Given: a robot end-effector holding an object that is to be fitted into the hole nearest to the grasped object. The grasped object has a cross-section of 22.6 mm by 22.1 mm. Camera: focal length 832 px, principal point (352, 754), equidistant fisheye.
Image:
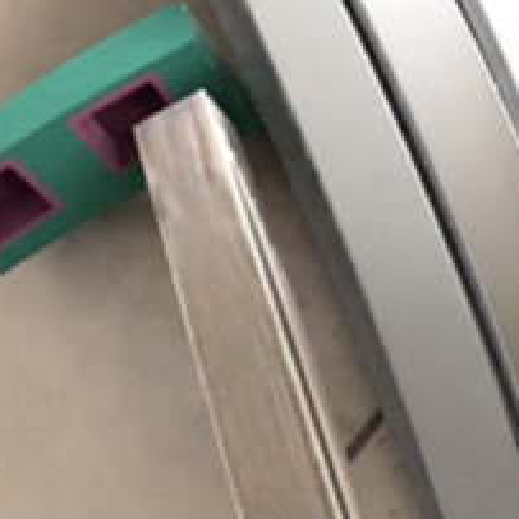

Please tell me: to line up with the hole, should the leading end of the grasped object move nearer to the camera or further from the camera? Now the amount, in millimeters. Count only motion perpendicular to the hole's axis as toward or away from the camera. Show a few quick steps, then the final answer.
Leading end at (186, 129), hole at (133, 125)
Gap along the axis ≈ 9.4 mm
Pushed straight in, it lands at (180, 111)
Its miss has a component of 0.4 px nearer to the camera
Scale that way ≈ 2.53 px/mm
Offset = 0.4 / 2.53 = 0.2 mm
Answer: further, 0.2 mm

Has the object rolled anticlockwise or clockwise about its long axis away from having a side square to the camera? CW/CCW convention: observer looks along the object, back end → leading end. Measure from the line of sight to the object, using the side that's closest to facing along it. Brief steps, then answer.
Across its leading end, its midline runs from (152, 147) to (221, 111)
Square to the camera, that would run from (148, 141) to (224, 118)
So it's rolled about 17° anticlockwise
Answer: anticlockwise

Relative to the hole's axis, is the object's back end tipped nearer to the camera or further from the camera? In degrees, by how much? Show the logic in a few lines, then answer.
Leading end at (186, 129)
50 mm back along its center line: (225, 256)
If it were straight, that would be at (222, 242)
The difference has a component of 15.1 px further from the camera
At about 2.58 px/mm, that's 15.1 / 2.58 = 5.9 mm
Its back end leans asin(5.9 / 50) = 7° that way, so its leading end points nearer to the camera
Answer: further, 7°

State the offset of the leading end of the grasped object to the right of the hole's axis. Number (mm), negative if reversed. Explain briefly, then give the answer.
Leading end at (186, 129), hole at (133, 125)
Gap along the axis ≈ 9.4 mm
Pushed straight in, it lands at (180, 111)
Its miss has a component of 48.9 px to the right
Scale that way ≈ 3.53 px/mm
Offset = 48.9 / 3.53 = 13.9 mm
Answer: 13.9

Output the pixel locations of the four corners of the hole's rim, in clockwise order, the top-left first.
(76, 122), (149, 80), (188, 131), (119, 168)

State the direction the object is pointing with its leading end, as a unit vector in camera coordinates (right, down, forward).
[-0.28, -0.96, 0.01]

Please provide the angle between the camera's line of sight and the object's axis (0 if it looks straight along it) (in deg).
45°
